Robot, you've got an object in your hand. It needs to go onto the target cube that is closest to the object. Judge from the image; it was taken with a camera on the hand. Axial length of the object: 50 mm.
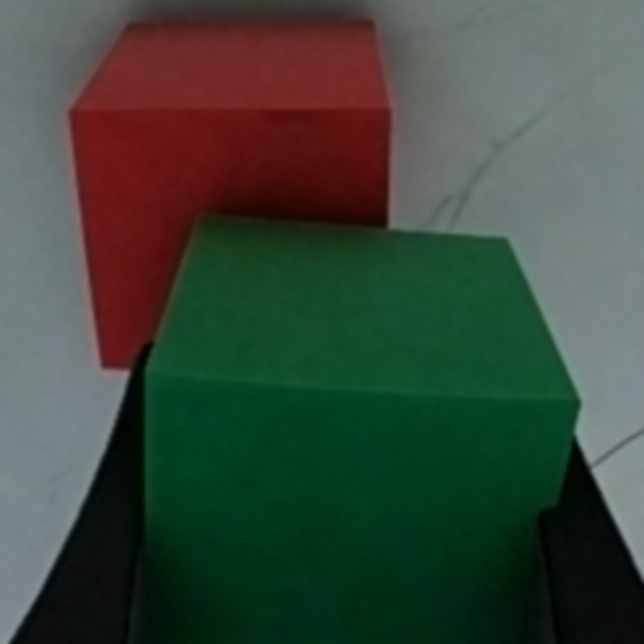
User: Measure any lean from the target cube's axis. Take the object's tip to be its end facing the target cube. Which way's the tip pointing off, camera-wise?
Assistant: Away from the camera.
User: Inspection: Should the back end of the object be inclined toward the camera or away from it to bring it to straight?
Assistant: The back end should be inclined 6.4° away from the camera.
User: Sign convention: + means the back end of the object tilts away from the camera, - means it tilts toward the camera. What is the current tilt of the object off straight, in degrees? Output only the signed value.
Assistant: -6.4
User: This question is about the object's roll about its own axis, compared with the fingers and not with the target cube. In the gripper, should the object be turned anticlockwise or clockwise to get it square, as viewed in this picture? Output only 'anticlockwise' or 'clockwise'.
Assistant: anticlockwise
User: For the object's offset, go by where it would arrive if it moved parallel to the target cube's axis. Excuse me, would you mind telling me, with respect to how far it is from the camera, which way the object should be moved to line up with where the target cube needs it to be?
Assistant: Nearer the camera
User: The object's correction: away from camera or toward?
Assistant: Toward the camera.
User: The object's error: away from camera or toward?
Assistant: Away from the camera.
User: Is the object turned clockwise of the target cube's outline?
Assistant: Yes.
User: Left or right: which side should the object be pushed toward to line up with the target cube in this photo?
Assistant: left
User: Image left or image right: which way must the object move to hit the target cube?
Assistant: Image left
